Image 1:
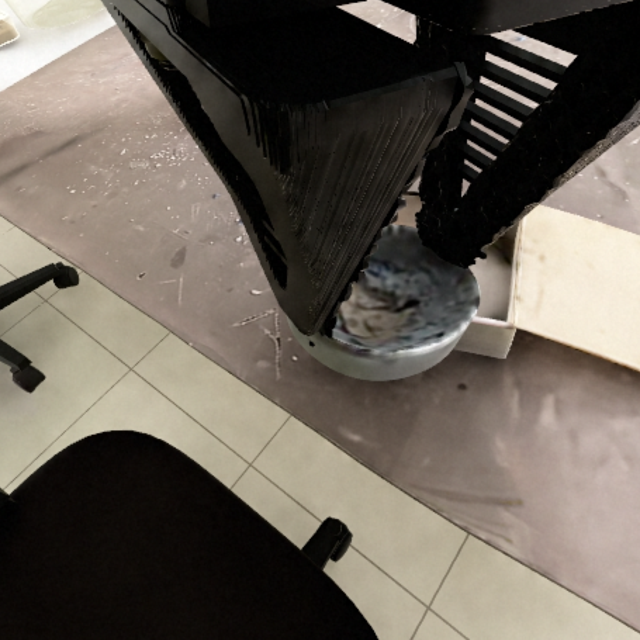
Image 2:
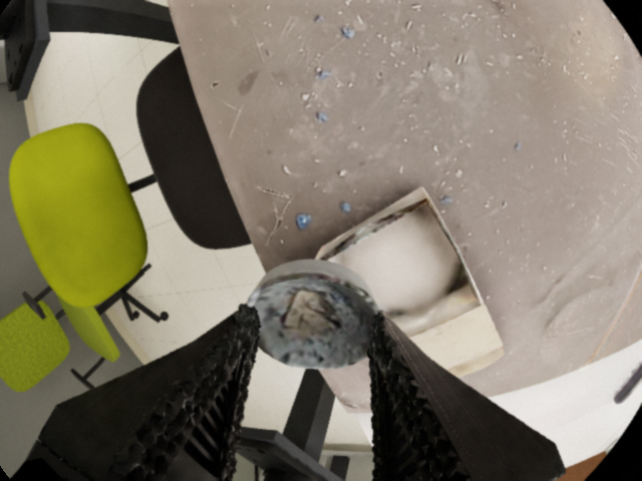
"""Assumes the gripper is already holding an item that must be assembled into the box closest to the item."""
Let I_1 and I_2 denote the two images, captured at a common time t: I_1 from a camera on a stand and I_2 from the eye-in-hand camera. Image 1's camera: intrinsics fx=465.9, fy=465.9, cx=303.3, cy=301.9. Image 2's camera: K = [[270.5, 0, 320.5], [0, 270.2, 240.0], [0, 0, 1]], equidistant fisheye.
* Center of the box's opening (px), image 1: (434, 246)
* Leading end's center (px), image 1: (372, 314)
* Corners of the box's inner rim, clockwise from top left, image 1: (374, 189), (526, 203), (513, 323), (336, 293)
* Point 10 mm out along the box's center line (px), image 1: (436, 224)
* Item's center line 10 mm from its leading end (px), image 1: (376, 289)
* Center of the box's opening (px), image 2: (402, 289)
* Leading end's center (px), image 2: (313, 308)
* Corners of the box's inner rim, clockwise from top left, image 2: (312, 268), (428, 201), (481, 306), (379, 349)
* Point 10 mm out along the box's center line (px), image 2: (402, 305)
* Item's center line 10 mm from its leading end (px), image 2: (312, 325)
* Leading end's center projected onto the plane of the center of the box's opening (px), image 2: (316, 301)
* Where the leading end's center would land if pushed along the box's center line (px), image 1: (373, 324)
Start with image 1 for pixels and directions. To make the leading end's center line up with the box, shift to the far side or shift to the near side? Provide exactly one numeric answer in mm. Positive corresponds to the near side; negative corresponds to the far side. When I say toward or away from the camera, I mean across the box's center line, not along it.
-31
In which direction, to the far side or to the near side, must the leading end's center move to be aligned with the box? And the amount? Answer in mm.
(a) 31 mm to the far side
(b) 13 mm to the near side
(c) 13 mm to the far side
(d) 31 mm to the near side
a
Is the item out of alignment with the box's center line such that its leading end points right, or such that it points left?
Left
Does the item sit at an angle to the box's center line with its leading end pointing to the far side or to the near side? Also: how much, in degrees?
7° to the near side
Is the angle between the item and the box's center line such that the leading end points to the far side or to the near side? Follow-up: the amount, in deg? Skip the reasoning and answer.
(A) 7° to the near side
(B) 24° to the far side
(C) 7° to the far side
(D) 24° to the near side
A
